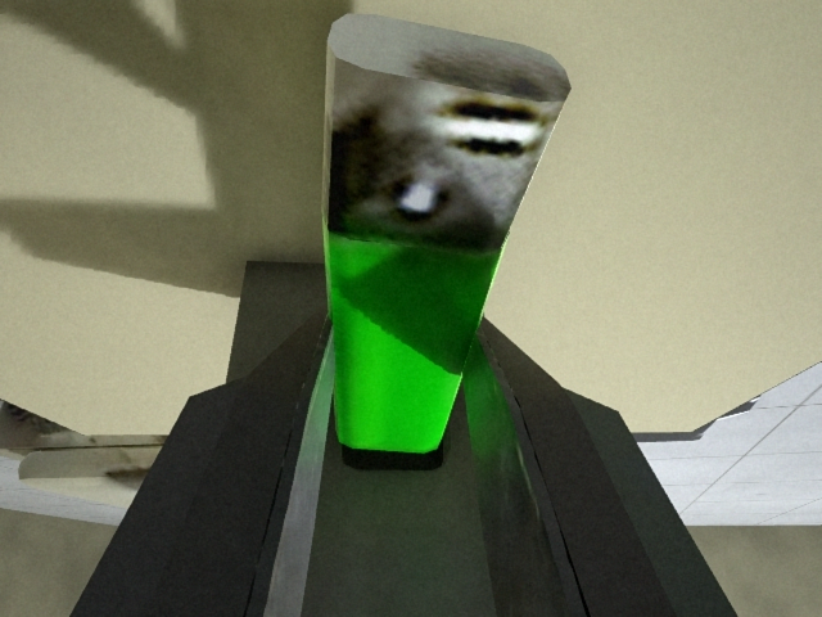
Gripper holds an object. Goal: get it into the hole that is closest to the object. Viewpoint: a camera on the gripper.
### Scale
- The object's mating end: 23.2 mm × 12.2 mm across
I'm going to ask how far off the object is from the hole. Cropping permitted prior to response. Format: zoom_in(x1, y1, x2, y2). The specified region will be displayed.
zoom_in(140, 20, 640, 520)
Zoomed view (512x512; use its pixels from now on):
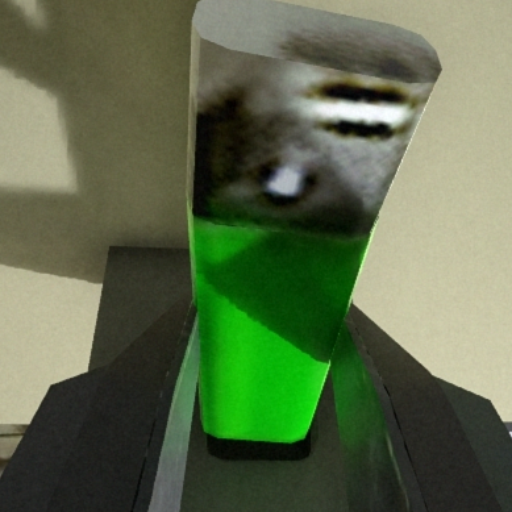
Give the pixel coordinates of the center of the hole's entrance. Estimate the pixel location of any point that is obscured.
[261, 427]
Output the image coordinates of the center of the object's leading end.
[255, 413]
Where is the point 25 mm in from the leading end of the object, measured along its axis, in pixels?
[265, 349]
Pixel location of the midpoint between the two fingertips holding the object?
[267, 308]
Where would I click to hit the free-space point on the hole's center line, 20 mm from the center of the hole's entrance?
[266, 400]
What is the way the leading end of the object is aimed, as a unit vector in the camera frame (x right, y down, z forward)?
[-0.10, 0.63, 0.77]
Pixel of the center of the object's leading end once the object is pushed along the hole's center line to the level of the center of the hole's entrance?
[254, 422]
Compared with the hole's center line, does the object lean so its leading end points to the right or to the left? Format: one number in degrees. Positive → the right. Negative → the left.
-2
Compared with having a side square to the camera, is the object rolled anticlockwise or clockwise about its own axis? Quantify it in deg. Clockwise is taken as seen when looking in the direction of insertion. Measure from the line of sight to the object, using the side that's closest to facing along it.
5 degrees anticlockwise
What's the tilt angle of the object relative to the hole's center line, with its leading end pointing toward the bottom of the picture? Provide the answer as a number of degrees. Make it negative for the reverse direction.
11
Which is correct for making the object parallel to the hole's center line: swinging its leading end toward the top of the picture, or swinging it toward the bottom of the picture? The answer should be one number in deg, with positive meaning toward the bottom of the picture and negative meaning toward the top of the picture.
-11
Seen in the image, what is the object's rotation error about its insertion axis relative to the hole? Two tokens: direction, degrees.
clockwise 3
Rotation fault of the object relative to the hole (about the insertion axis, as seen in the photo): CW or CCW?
CW
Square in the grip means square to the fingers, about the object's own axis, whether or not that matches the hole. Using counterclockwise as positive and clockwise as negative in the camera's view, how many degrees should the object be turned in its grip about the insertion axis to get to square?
+2°
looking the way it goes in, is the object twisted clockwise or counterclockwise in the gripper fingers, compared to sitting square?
clockwise
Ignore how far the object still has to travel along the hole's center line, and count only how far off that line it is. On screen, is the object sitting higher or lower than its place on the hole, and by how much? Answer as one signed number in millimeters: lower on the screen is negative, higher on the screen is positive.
+0.9 mm
